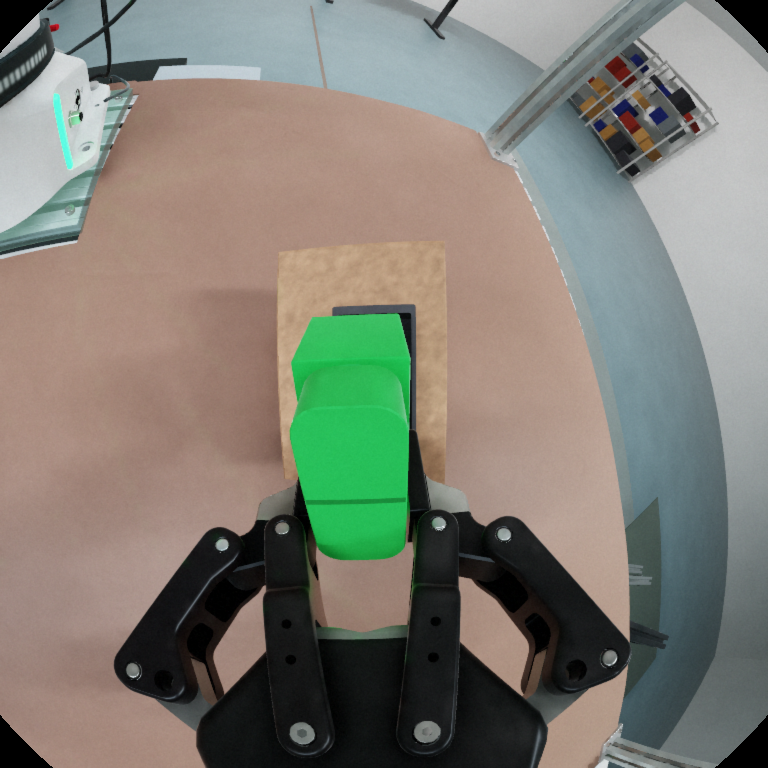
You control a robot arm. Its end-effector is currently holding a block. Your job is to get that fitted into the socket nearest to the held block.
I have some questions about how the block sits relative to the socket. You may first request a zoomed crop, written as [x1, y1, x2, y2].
[180, 250, 500, 570]
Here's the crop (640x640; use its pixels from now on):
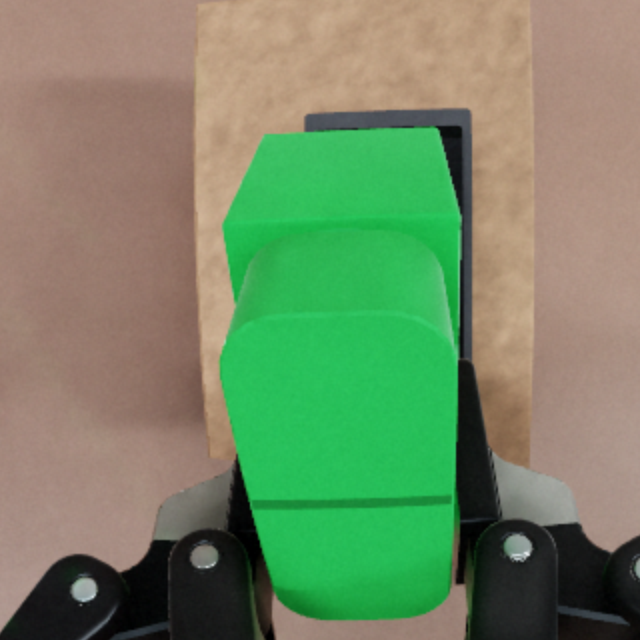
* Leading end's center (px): [359, 284]
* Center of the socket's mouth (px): [387, 268]
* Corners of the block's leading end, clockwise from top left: [261, 133], [438, 126], [438, 404], [296, 408]
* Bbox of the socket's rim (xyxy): [313, 125, 463, 406]
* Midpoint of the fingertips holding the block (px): [363, 393]
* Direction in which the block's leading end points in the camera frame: [-0.04, -0.49, 0.87]
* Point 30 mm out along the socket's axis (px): [362, 283]
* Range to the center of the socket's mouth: 16.9 cm
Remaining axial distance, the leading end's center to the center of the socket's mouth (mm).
Unclear from nearly end-on: probably 23 to 41 mm. A look from the side would settle it.
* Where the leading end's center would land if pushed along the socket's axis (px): [387, 267]
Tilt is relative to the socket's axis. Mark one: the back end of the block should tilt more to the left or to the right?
left
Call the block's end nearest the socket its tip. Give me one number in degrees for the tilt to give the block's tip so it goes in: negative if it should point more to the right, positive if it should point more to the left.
-10°
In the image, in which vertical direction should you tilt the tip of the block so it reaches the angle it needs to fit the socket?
Down
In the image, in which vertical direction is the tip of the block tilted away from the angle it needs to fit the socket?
Up
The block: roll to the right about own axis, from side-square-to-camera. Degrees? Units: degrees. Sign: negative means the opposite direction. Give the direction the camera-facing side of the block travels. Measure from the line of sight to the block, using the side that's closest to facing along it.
-5
